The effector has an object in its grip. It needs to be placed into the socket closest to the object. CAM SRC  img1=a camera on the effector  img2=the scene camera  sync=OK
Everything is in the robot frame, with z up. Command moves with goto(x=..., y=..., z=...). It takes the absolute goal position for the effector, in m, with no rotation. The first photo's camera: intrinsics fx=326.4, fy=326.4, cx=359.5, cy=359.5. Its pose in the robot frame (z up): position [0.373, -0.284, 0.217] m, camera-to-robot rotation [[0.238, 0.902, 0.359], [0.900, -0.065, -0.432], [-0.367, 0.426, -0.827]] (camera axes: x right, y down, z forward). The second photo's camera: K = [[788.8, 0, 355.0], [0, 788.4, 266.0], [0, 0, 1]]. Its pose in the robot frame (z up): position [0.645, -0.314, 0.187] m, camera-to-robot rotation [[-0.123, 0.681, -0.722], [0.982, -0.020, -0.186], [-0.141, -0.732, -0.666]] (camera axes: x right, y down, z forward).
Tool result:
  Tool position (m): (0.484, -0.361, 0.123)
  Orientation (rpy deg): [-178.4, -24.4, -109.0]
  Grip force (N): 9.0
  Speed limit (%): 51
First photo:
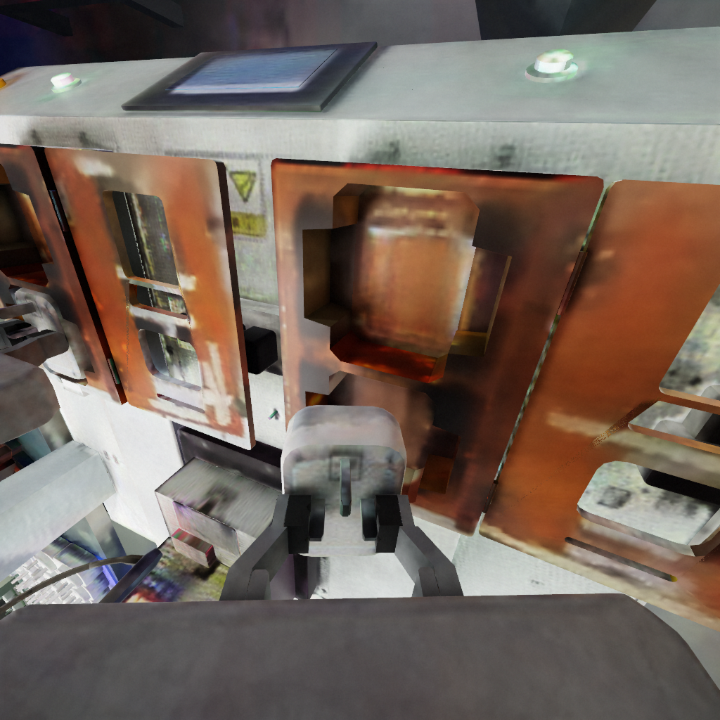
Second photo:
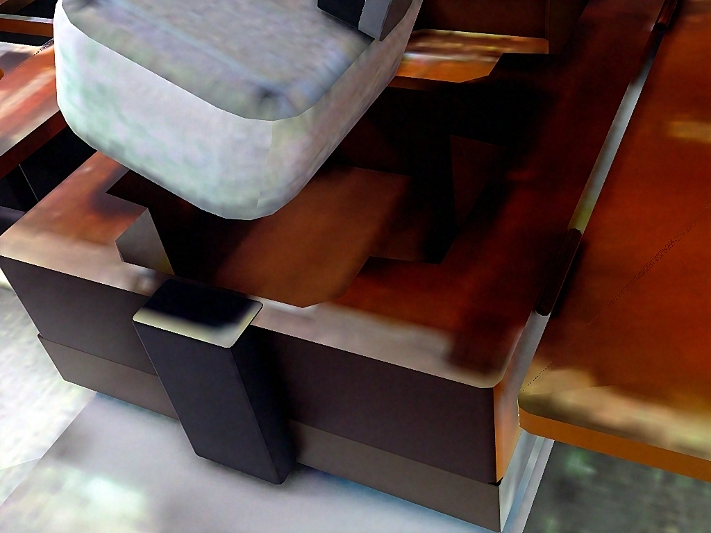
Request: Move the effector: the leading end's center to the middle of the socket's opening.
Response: goto(x=0.487, y=-0.350, z=0.102)
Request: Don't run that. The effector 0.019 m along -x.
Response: goto(x=0.465, y=-0.361, z=0.123)
